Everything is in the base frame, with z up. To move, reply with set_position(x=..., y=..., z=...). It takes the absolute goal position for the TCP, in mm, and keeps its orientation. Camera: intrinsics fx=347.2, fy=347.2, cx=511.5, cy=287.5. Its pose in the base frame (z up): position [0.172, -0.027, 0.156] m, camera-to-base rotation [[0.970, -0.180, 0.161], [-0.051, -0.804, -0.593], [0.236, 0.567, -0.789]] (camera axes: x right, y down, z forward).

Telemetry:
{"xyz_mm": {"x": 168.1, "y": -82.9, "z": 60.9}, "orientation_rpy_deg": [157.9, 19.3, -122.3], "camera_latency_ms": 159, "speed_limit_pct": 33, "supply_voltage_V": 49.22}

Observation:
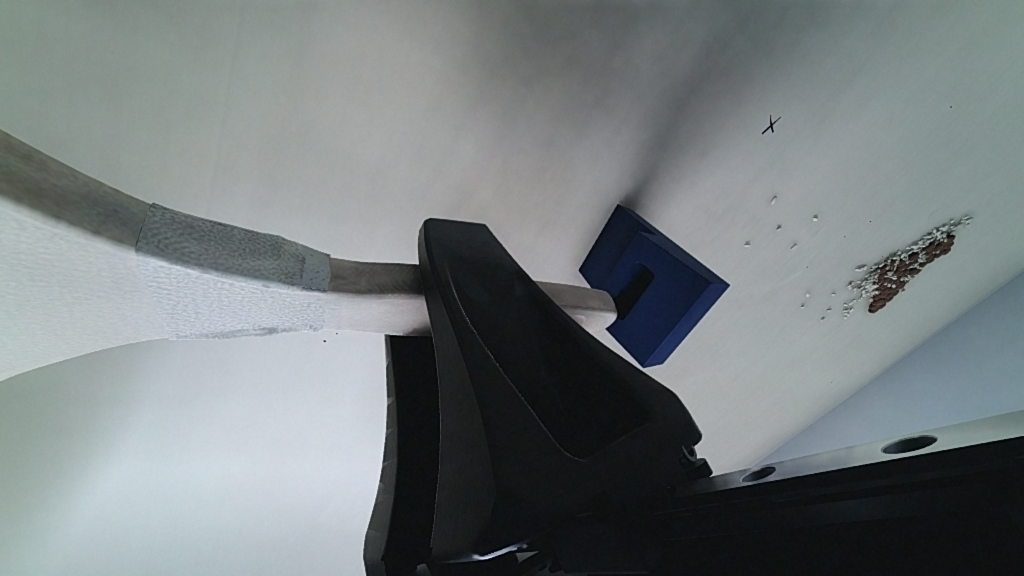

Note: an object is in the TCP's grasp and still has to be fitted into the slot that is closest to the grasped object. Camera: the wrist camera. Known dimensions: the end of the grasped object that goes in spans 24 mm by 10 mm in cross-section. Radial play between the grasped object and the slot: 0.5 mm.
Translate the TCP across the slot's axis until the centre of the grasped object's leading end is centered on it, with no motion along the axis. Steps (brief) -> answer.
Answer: Now at {"x": 168.1, "y": -82.9, "z": 60.9}
Move by {"x": 3.8, "y": 10.0, "z": -3.7}
x: 168.1 + 3.8 = 171.9
y: -82.9 + 10.0 = -72.9
z: 60.9 - 3.7 = 57.2
=> set_position(x=171.9, y=-72.9, z=57.2)
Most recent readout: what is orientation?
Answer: [157.9, 19.3, -122.3]
